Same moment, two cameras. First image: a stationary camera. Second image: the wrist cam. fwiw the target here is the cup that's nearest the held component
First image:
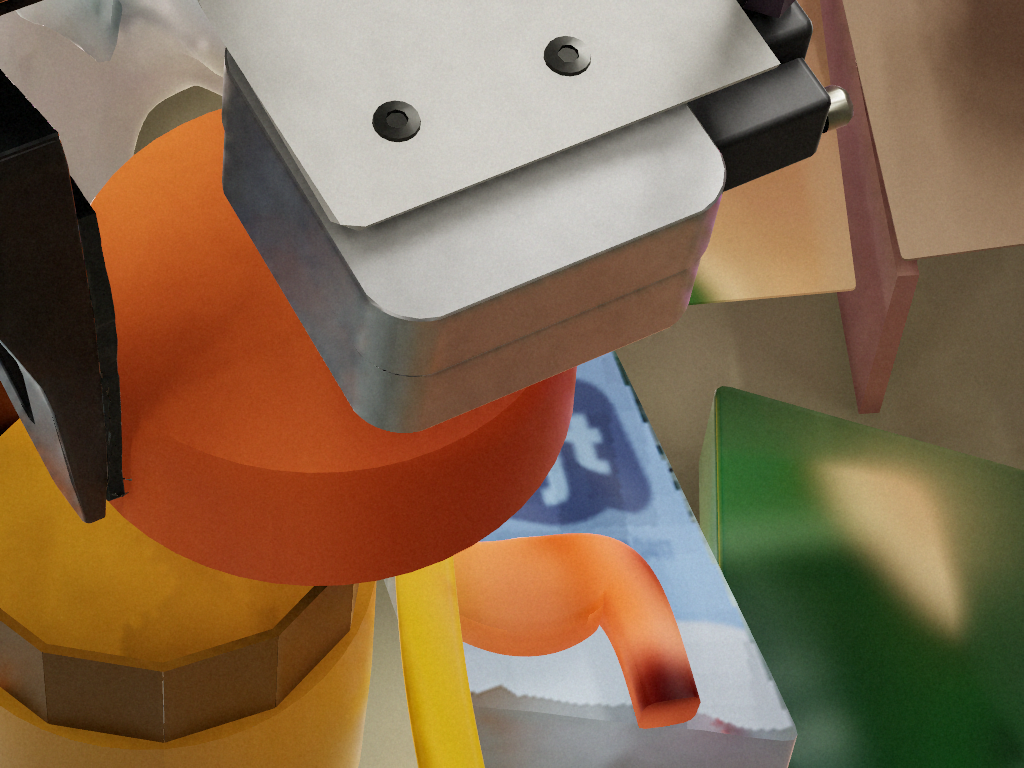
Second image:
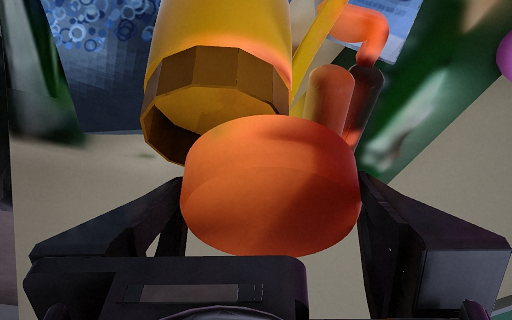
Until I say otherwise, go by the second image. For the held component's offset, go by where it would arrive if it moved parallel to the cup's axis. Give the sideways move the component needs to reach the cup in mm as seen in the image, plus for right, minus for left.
-24 mm
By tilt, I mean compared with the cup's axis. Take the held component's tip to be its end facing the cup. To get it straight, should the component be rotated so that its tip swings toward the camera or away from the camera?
Toward the camera
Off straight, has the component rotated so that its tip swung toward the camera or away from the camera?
Away from the camera
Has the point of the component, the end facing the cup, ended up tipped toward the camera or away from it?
Away from it
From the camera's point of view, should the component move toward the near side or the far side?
Toward the near side.
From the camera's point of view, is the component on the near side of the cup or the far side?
The far side.
